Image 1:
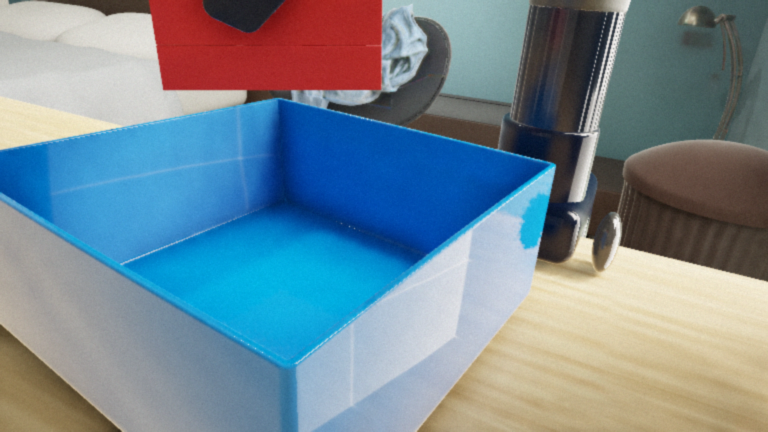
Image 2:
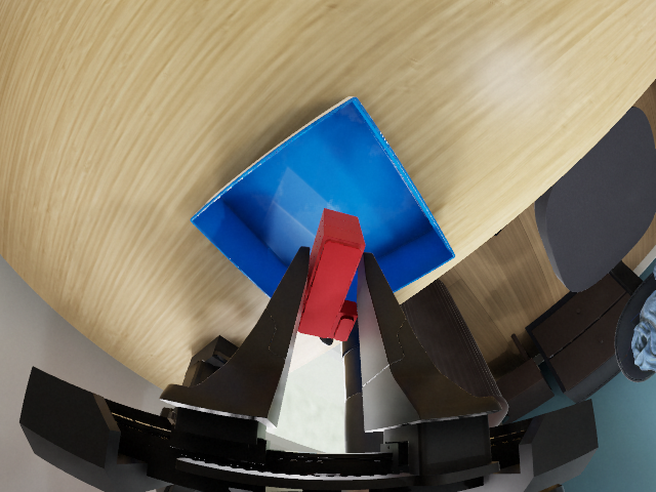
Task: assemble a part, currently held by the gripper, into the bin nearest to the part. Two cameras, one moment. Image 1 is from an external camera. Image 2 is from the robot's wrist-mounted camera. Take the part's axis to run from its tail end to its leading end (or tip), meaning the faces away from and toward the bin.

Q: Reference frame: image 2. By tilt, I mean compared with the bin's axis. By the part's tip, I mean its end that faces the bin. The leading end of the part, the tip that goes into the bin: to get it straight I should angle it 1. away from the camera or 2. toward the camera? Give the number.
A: 2
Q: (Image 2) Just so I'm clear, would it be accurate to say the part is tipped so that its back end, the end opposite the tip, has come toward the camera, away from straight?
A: Yes
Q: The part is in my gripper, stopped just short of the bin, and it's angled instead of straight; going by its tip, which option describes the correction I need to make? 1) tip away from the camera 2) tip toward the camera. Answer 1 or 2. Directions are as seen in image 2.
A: 2
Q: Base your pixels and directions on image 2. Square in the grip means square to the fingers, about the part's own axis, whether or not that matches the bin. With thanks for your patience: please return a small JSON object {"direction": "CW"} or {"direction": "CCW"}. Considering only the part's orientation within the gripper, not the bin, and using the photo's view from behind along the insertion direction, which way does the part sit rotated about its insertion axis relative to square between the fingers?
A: {"direction": "CW"}
